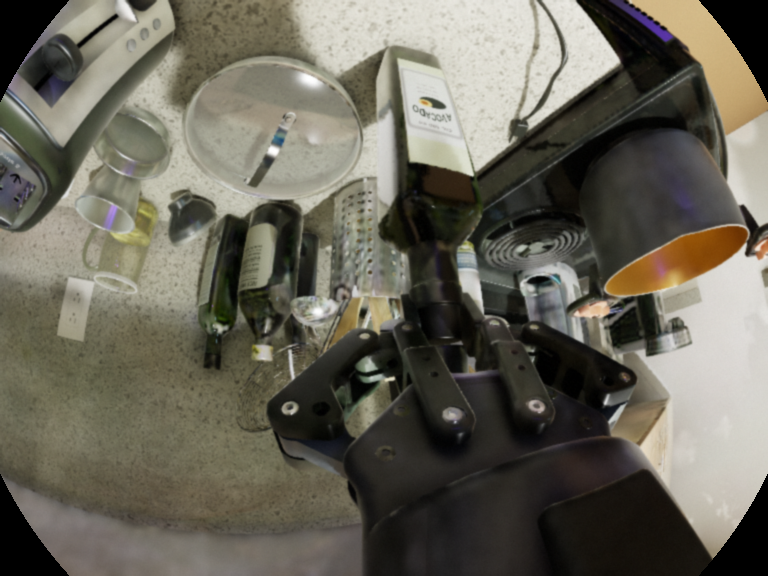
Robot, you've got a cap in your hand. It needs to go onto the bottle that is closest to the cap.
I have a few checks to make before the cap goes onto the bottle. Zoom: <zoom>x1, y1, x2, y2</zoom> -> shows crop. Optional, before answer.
<zoom>400, 300, 500, 400</zoom>
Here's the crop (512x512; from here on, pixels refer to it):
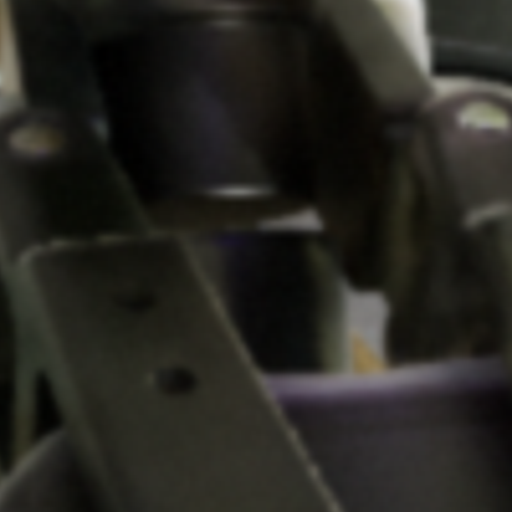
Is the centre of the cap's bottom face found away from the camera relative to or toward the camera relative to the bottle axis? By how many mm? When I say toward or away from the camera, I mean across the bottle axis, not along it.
Hard to tell from this view: somewhere between 9.0 mm toward and 7.0 mm away. I'd look again from closer, or from another side.
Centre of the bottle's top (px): (201, 215)
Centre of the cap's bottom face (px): (201, 248)
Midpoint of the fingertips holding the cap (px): (171, 39)
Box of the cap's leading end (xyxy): [61, 225, 342, 266]
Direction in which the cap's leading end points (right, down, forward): [-0.02, -0.94, 0.33]
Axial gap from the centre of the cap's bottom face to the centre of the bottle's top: 3.3 mm
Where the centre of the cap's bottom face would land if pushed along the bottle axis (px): (199, 217)
